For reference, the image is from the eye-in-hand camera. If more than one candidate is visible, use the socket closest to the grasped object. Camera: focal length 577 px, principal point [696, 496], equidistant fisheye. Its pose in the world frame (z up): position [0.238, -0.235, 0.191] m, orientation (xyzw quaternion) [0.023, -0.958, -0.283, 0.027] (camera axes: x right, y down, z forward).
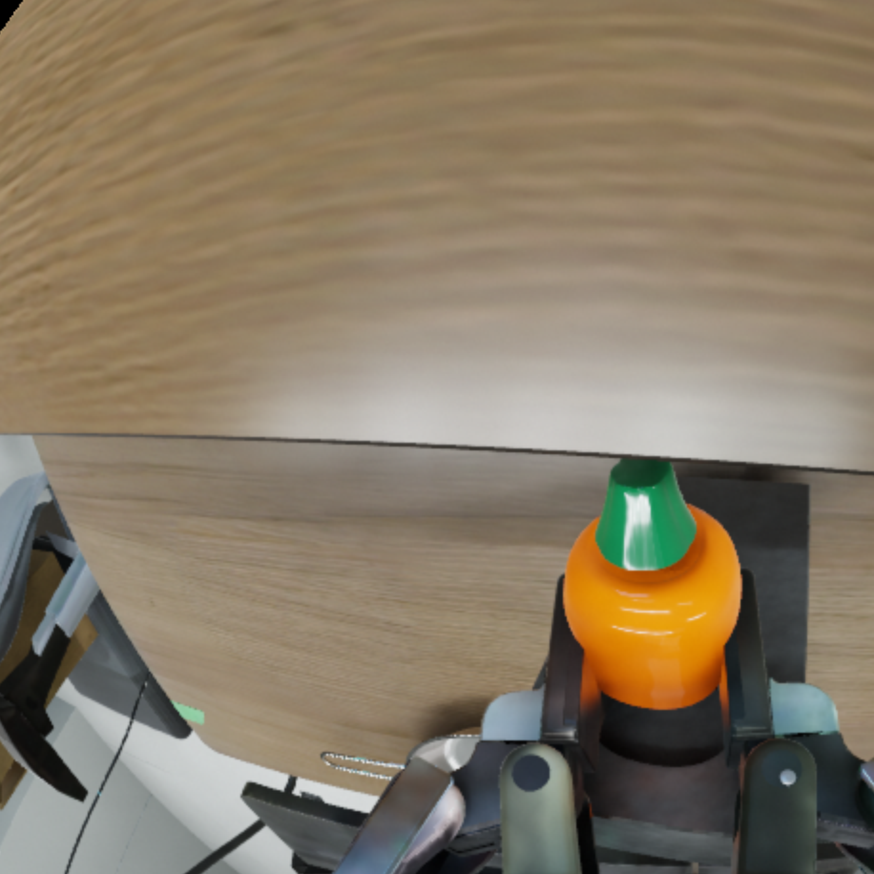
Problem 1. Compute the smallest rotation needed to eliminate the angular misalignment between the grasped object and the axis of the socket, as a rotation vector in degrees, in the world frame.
[12, 1, 1]

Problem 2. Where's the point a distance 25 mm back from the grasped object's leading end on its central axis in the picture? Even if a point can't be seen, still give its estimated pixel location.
[649, 580]

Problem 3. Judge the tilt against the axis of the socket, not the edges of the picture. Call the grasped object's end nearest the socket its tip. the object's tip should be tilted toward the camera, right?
yes

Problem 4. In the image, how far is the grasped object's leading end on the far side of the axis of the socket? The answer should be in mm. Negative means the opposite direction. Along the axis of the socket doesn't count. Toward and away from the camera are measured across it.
2.8

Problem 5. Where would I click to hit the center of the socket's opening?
[666, 704]

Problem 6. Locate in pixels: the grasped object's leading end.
[658, 648]

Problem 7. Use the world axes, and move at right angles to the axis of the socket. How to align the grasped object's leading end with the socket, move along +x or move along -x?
-x

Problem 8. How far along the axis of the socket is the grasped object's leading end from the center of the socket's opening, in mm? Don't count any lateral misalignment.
17.1 mm

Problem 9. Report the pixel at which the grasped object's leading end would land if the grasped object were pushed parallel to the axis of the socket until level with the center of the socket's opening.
[664, 694]

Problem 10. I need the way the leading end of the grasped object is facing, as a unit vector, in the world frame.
[-0.08, 0.98, -0.20]

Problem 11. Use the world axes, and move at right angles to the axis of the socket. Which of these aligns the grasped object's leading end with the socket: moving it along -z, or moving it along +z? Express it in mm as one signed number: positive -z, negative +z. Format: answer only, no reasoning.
-2.8

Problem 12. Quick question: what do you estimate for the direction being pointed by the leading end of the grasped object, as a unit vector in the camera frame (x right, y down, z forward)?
[0.01, 0.71, 0.70]
